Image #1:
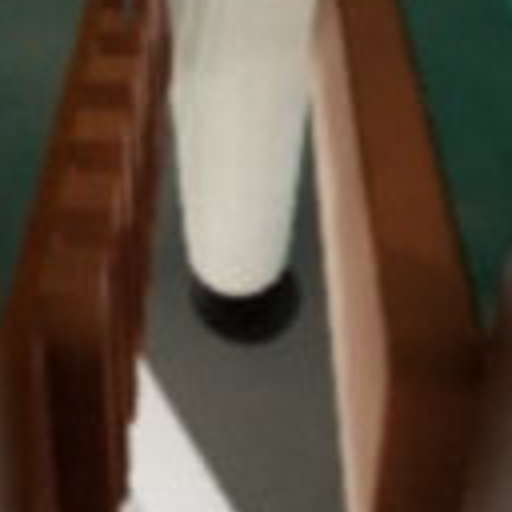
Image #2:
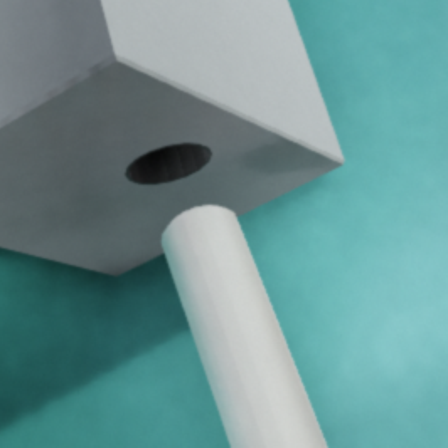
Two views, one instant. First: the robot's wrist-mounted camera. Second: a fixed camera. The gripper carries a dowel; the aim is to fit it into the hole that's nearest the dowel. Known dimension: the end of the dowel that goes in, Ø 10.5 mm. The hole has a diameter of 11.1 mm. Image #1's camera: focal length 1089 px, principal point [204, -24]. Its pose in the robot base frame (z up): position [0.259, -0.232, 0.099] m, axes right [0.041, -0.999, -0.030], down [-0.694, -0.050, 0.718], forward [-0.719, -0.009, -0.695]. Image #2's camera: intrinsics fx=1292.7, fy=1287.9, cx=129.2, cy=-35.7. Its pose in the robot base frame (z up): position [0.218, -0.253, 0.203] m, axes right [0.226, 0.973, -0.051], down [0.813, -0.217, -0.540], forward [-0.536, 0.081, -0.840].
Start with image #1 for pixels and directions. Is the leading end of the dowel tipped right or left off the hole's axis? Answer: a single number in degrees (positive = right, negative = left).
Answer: 2
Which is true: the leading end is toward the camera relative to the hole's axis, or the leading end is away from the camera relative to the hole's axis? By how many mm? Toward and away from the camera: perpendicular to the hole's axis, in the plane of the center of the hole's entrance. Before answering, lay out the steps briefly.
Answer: Image #1: leading end at [237, 248], hole at [246, 293]
Image #2: leading end at [197, 225], hole at [168, 164]
Let g be the gap along the axis, d the offset away from image #1's camera, and s the offset to the right in image #1
s ≈ -1.6 mm
In image #1 it looks 4.4 mm out along the axis: 0.47 g + 0.88 d + 0.01 s = 4.4
In image #2 it looks 8.7 mm out along the axis: 0.92 g + 0.39 d - 0.08 s = 8.7
Solving: g = 9.3 mm, d = 0.1 mm
Answer: Away, 0.1 mm
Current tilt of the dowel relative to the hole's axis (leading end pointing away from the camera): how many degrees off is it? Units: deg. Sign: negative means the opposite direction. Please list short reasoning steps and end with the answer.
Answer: If it were straight, the dowel would be seen about 30° from end-on
It's seen about 19° from end-on
Its tail end leans 30 - 19 = 11° toward the camera, so its leading end points away from the camera
Answer: 11
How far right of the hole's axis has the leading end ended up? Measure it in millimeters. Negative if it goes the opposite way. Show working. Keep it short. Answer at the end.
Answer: Leading end at [237, 248], hole at [246, 293]
Gap along the axis ≈ 9.4 mm
Pushed straight in, it lands at [232, 291]
Its miss has a component of 14.0 px left
Scale that way ≈ 8.97 px/mm
Offset = 14.0 / 8.97 = 1.6 mm
Answer: -1.6
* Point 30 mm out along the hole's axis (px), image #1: [268, 135]
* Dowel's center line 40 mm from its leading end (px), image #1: [240, 71]
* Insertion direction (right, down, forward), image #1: [-0.04, 0.69, 0.72]
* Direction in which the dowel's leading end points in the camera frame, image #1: [0.02, 0.54, 0.84]
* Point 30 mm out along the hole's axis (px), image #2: [227, 379]
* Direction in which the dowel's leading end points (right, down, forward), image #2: [-0.26, -0.68, 0.69]
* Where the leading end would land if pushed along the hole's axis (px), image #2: [179, 162]
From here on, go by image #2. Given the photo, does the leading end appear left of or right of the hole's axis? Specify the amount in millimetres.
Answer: Right, 1.5 mm
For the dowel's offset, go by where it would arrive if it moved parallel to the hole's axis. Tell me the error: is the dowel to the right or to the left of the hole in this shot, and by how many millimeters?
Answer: To the right, 1.5 millimeters
